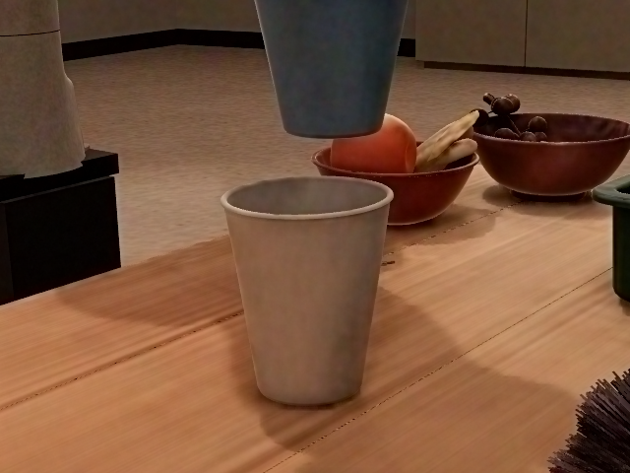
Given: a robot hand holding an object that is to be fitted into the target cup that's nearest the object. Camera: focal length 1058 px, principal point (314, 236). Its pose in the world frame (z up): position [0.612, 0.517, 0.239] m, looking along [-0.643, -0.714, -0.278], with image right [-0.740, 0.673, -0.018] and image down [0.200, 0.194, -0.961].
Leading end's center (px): (332, 131)
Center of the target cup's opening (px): (307, 194)
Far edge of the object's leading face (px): (332, 123)
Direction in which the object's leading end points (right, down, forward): [0.02, 0.96, 0.27]
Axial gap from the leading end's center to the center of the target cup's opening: 34.4 mm
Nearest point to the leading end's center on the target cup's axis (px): (305, 131)
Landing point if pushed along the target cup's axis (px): (333, 194)
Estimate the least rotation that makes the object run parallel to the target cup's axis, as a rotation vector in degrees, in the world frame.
[0, 0, 0]
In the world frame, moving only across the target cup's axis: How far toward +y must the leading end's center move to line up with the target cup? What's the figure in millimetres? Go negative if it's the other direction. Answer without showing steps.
-10.1
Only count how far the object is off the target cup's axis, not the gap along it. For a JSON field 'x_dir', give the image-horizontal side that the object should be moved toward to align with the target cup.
left
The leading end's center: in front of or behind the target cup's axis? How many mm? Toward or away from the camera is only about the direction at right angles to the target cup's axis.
Hard to tell from this view: somewhere between 8.0 mm in front and 2.0 mm behind. I'd look again from closer, or from another side.
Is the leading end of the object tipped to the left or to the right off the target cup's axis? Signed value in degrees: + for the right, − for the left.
0
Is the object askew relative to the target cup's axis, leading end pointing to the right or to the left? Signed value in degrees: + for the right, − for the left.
0
